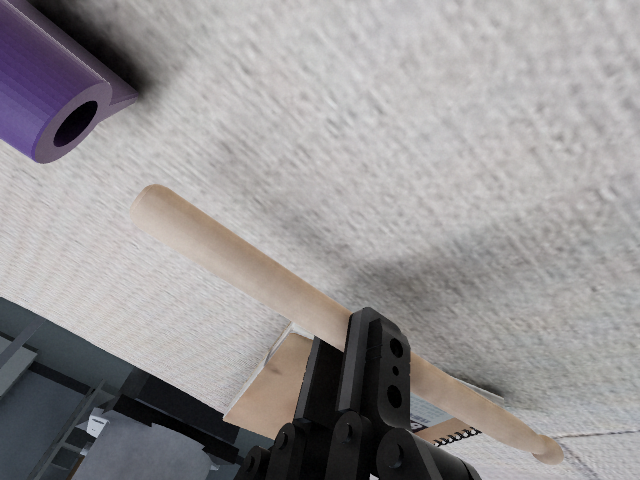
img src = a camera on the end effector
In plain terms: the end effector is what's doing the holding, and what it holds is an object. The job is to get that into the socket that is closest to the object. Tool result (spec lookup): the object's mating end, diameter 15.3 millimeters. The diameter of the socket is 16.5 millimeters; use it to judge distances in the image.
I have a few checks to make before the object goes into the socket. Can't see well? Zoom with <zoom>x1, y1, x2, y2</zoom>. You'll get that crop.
<zoom>0, 0, 390, 390</zoom>
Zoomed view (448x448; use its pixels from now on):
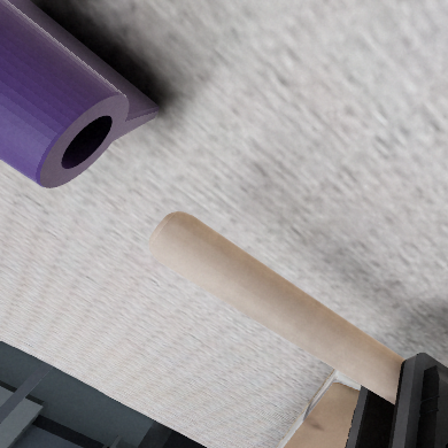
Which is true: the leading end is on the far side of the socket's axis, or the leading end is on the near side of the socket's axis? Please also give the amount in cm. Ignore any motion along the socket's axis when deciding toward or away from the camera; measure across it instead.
0.04 cm to the far side
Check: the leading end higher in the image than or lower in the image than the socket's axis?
lower
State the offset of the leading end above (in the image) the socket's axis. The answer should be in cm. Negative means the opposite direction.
-0.68
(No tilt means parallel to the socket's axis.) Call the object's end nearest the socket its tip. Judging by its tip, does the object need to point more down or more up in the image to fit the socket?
up
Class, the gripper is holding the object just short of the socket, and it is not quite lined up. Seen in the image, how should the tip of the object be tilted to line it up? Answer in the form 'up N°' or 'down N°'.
up 3°
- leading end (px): [158, 227]
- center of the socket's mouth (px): [87, 142]
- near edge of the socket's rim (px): [77, 133]
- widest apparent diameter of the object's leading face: 49 px
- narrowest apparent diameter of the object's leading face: 6 px
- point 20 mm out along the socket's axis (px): [162, 197]
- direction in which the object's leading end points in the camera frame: [-0.76, -0.55, -0.35]
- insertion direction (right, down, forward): [-0.72, -0.59, -0.35]
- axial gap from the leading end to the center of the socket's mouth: 2.38 cm
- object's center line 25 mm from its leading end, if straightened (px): [239, 283]
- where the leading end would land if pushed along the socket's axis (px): [68, 163]
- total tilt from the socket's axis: 3 degrees
